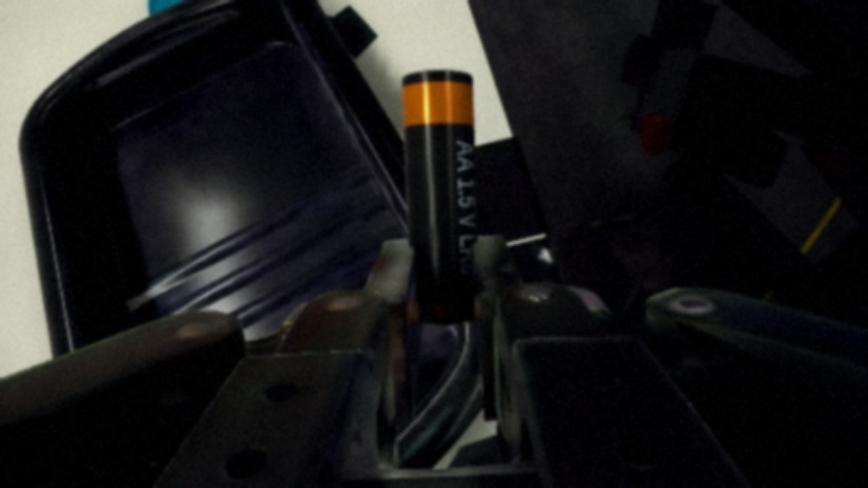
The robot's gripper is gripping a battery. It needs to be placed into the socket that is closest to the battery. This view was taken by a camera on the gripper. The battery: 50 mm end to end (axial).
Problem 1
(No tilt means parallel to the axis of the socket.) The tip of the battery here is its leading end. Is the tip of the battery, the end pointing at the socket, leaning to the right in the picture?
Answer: No
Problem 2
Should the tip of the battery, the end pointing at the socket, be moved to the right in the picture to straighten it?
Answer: Yes
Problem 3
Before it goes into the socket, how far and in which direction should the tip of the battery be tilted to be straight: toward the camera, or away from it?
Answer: 2.1° away from the camera
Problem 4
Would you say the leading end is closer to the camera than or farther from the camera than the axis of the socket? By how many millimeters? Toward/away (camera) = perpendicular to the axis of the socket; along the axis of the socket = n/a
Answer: farther, 2 mm
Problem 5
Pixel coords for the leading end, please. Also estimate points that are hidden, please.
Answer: [445, 323]
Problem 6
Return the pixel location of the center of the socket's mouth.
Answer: [501, 464]
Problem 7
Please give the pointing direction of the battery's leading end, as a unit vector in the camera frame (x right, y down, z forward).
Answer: [0.02, 1.00, 0.09]
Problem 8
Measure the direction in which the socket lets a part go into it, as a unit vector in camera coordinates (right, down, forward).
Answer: [0.30, 0.94, 0.14]
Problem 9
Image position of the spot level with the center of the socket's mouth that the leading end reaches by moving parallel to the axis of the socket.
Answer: [490, 462]
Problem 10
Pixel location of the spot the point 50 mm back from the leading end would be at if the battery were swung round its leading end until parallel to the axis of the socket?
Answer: [370, 89]
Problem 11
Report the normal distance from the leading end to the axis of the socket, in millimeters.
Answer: 3 mm
